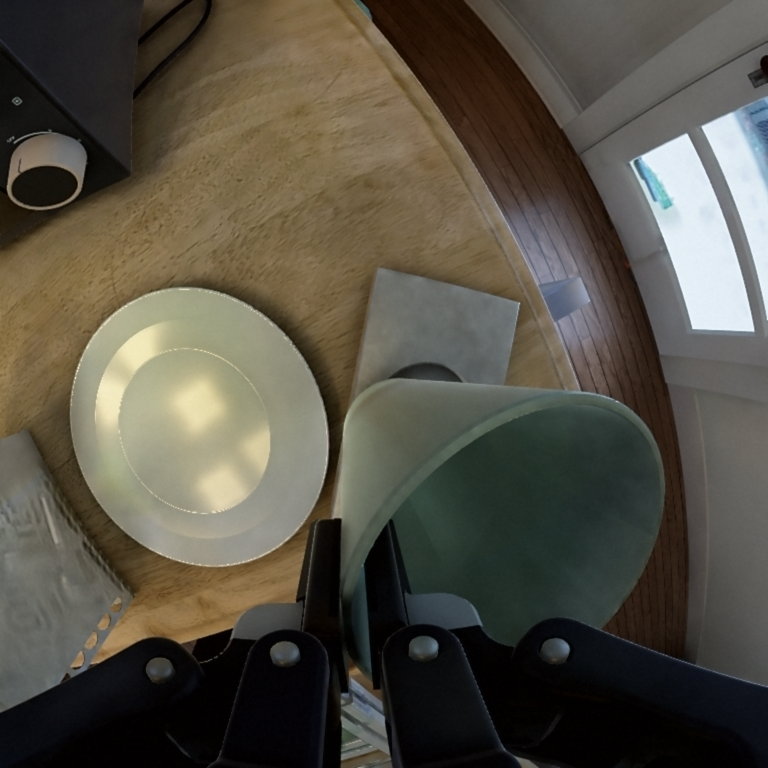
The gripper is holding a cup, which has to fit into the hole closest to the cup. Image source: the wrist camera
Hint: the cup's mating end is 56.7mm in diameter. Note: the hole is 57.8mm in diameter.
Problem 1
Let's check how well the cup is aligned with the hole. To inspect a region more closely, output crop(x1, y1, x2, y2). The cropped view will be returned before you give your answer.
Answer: crop(240, 280, 630, 670)
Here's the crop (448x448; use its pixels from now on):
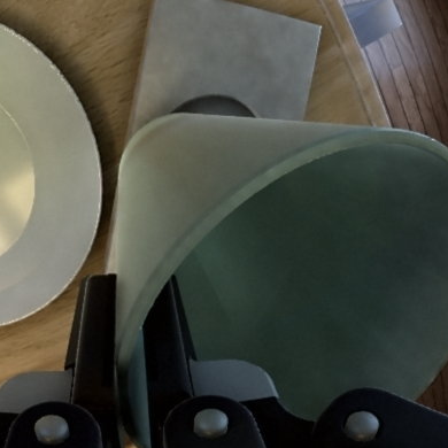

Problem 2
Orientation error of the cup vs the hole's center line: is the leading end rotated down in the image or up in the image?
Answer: up

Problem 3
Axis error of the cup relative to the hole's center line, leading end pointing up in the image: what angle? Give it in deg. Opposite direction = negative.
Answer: 2
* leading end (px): (179, 172)

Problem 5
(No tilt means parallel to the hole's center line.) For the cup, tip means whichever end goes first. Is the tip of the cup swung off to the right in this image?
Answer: No.

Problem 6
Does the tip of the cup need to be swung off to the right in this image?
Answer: Yes.
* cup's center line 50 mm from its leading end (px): (215, 213)

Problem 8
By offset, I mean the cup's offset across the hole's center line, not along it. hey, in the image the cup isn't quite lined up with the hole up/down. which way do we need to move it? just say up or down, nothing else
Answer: up

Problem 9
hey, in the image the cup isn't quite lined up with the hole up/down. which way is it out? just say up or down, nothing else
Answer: down
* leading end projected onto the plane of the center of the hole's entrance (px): (177, 170)
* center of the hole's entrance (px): (213, 157)
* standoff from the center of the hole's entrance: 4.4 mm
